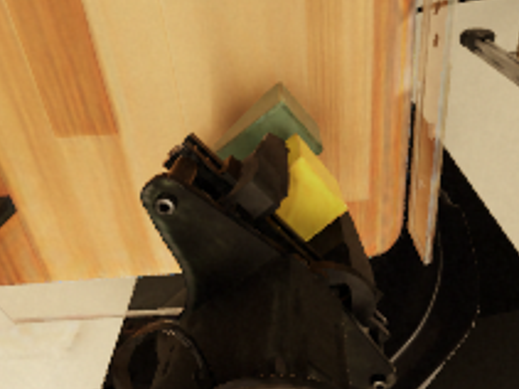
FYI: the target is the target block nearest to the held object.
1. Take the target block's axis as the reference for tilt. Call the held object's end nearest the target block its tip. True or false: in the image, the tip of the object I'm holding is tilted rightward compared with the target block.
False
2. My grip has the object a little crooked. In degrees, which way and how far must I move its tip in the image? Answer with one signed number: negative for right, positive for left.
-4°
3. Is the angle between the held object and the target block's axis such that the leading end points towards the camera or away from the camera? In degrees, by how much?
7 degrees away
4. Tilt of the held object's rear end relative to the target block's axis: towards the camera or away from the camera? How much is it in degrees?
7 degrees towards
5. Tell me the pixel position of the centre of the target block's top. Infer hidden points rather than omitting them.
(248, 169)
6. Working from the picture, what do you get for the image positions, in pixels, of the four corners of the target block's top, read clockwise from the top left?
(173, 186), (281, 101), (325, 151), (220, 227)
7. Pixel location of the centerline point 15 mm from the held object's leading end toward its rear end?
(294, 191)
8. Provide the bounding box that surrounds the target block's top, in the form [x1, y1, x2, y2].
[173, 101, 325, 227]
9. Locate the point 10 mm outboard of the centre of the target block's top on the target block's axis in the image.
(247, 180)
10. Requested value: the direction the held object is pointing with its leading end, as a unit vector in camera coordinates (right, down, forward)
[-0.15, -0.39, 0.91]
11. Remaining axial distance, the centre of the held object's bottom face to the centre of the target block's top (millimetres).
3.6 mm
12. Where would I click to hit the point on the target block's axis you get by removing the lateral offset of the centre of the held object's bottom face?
(248, 173)
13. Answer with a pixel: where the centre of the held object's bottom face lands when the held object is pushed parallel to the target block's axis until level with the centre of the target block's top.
(290, 173)
